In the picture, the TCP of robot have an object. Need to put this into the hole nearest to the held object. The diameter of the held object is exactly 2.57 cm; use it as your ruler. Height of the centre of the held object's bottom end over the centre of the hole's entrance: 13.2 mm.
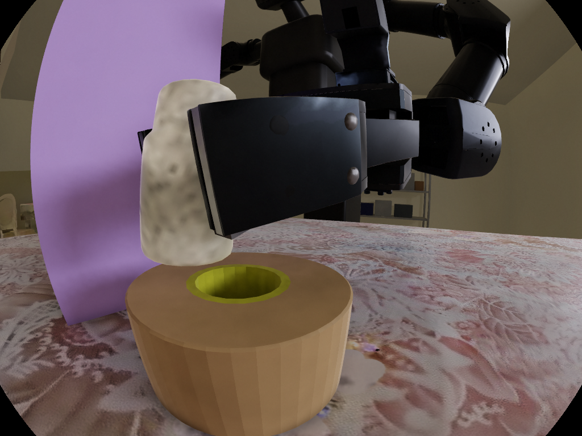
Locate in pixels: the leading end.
(187, 251)
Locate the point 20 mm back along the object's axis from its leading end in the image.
(188, 178)
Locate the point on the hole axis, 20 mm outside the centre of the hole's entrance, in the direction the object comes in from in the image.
(236, 221)
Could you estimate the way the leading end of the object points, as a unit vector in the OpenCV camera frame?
[-0.08, 0.99, 0.14]
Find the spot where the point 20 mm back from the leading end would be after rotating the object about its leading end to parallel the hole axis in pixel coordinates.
(185, 178)
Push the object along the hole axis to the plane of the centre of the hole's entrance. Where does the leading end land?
(191, 295)
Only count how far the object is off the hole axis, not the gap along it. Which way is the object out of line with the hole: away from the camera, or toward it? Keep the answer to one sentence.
It is out of line toward the camera.
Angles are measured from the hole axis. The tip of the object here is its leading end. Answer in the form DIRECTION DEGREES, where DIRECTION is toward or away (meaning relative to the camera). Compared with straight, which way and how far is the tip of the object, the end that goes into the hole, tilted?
away 3
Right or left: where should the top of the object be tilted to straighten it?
left
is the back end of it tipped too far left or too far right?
right
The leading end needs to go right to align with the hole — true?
Yes
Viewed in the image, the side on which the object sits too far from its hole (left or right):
Left
